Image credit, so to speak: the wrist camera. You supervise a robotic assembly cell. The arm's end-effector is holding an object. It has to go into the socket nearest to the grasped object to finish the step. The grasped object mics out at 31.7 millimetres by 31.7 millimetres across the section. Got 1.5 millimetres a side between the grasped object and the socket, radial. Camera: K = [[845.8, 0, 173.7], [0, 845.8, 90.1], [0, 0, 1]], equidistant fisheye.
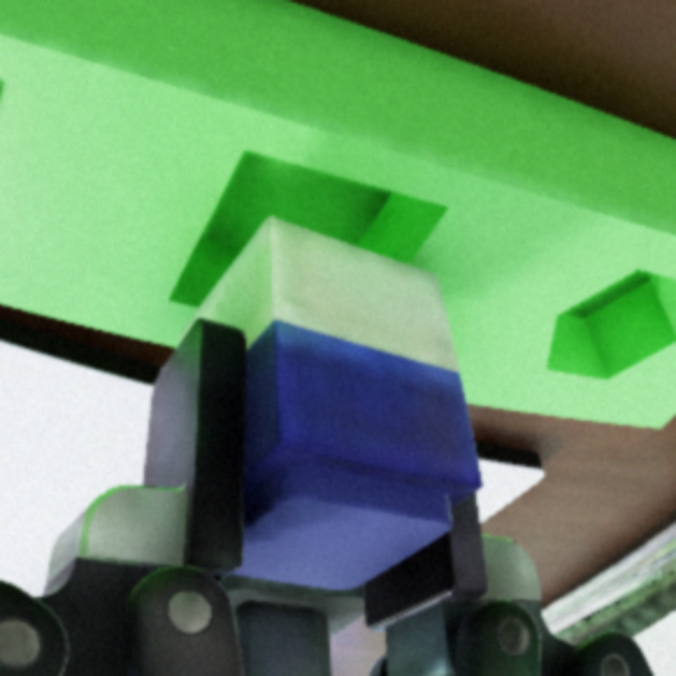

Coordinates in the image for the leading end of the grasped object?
(305, 305)

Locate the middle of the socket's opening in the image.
(304, 257)

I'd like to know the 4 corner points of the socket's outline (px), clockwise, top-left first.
(244, 149), (449, 207), (350, 341), (167, 300)

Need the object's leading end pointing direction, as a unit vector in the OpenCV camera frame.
[0.04, -0.58, 0.81]

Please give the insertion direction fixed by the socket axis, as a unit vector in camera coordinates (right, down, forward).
[0.03, -0.57, 0.82]

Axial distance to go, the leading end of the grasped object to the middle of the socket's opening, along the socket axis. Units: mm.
3.0 mm

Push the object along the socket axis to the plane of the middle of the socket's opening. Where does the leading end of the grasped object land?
(304, 292)

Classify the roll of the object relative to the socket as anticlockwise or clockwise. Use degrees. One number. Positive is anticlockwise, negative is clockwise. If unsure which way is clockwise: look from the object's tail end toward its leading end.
-6

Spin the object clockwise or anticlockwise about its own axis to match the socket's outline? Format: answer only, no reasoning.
anticlockwise

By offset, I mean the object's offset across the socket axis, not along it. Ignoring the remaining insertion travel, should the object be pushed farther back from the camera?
No.

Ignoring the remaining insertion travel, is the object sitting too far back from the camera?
Yes.

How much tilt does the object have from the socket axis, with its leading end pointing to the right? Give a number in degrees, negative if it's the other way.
1

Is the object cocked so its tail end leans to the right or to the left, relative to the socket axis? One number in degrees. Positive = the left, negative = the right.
1

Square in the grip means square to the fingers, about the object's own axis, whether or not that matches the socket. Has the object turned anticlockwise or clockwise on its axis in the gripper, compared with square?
clockwise
